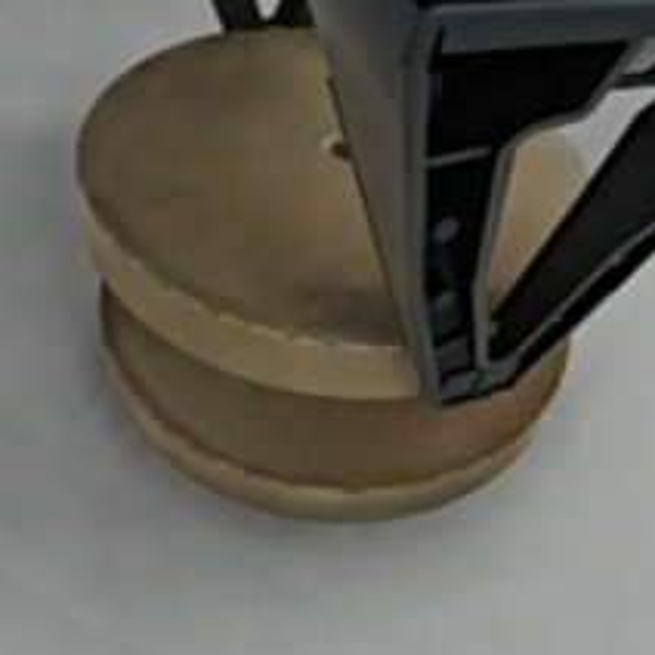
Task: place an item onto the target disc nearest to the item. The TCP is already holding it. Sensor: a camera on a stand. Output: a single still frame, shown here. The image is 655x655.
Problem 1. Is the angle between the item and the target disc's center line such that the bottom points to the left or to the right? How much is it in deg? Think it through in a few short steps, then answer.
Bottom at x=336, y=198
10 mm back along its center line: x=344, y=153
If it were straight, that would be at x=340, y=154
The difference has a component of 3.6 px to the right
At about 5.81 px/mm, that's 3.6 / 5.81 = 0.6 mm
Its top leans asin(0.6 / 10) = 3° that way, so its bottom points to the left
=> left, 3 deg
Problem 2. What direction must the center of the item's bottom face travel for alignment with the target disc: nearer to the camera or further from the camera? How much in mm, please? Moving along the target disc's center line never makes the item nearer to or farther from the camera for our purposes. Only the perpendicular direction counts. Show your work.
Bottom at x=336, y=198, target disc at x=339, y=283
Gap along the axis ≈ 18.2 mm
Pushed straight on, it lands at x=329, y=270
Its miss has a component of 11.9 px further from the camera
Scale that way ≈ 3.68 px/mm
Offset = 11.9 / 3.68 = 3.2 mm
=> nearer, 3.2 mm
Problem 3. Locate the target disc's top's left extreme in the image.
x=105, y=256
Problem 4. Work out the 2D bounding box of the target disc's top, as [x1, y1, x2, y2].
[97, 142, 572, 491]
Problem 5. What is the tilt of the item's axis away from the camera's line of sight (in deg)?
52 deg
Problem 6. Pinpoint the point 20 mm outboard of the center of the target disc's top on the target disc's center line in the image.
x=348, y=203
